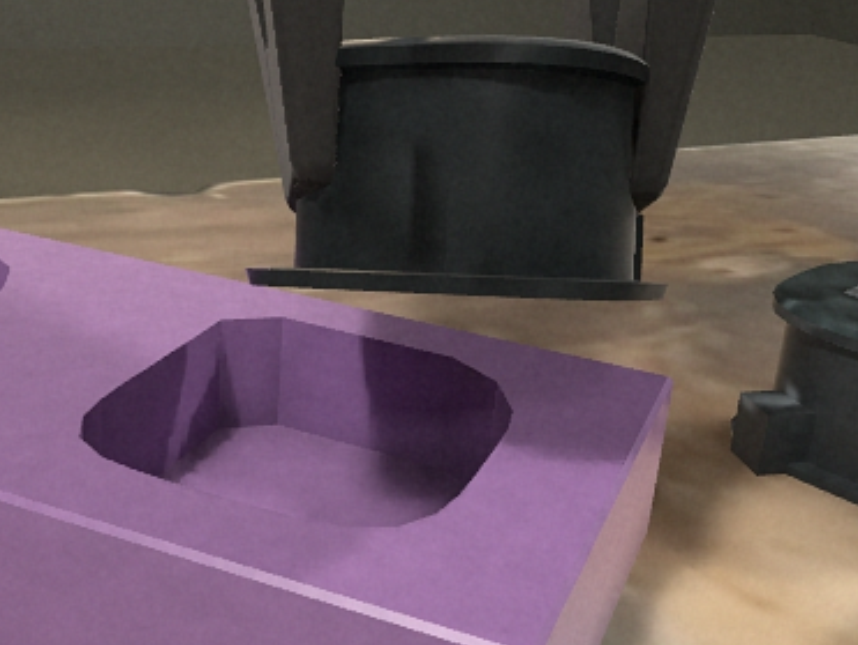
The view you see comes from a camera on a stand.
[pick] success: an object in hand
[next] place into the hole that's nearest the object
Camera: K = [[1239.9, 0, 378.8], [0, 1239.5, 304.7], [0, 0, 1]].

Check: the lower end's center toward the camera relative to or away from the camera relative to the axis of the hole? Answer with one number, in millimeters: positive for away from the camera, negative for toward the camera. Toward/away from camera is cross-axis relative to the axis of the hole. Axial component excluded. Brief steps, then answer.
Lower end at (468, 291), hole at (312, 407)
Gap along the axis ≈ 12.9 mm
Pushed straight in, it lands at (455, 413)
Its miss has a component of 5.9 px away from the camera
Scale that way ≈ 4.47 px/mm
Offset = 5.9 / 4.47 = 1.3 mm
=> 1.3
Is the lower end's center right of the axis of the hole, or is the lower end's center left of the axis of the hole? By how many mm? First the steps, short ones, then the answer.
Lower end at (468, 291), hole at (312, 407)
Gap along the axis ≈ 12.9 mm
Pushed straight in, it lands at (455, 413)
Its miss has a component of 142.5 px right
Scale that way ≈ 10.12 px/mm
Offset = 142.5 / 10.12 = 14.1 mm
=> Right, 14.1 mm
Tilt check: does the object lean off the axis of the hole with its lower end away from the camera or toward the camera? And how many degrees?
Toward, 20°
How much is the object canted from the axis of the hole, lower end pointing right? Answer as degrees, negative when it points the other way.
3
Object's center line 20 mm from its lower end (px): (476, 81)
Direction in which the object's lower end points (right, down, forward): [-0.04, 1.00, 0.03]
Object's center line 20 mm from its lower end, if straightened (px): (490, 83)
